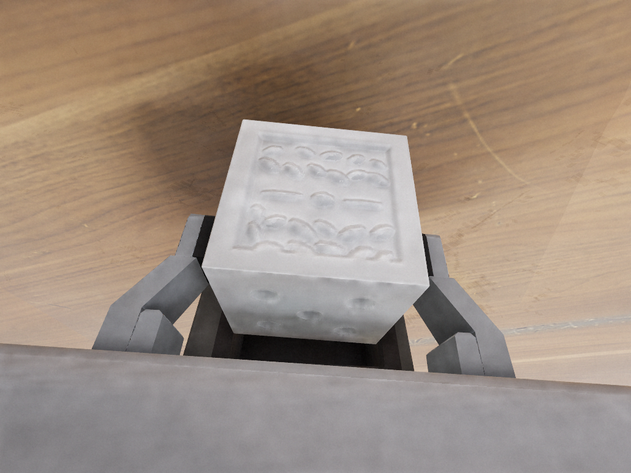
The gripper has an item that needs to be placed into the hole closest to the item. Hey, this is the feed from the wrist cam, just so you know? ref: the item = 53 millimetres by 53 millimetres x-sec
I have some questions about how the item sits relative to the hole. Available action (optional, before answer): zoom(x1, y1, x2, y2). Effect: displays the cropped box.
zoom(80, 40, 440, 400)
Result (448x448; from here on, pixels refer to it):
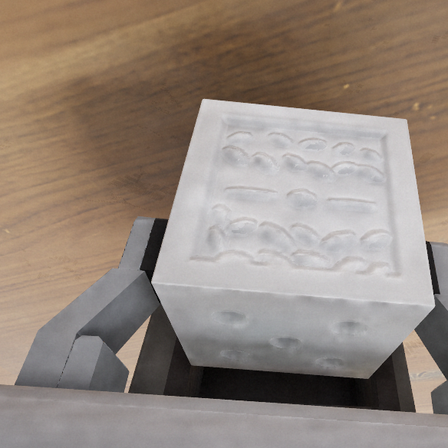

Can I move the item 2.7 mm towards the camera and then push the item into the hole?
Not yet. Tilt the item's back end 9 deg away from the camera, pivoting on its leading end. Then make that move, and slide it straight in.
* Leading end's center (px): (286, 291)
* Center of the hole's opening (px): (286, 318)
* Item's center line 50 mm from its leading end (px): (300, 194)
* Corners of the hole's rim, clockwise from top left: (213, 249), (360, 259), (379, 407), (184, 398)
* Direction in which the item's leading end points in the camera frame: [-0.08, 0.54, 0.84]
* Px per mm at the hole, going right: 2.9
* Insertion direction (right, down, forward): [-0.09, 0.67, 0.74]
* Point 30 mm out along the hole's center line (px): (293, 263)
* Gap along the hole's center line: 11.8 mm
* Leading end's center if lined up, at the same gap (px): (288, 298)
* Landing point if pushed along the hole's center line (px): (283, 311)
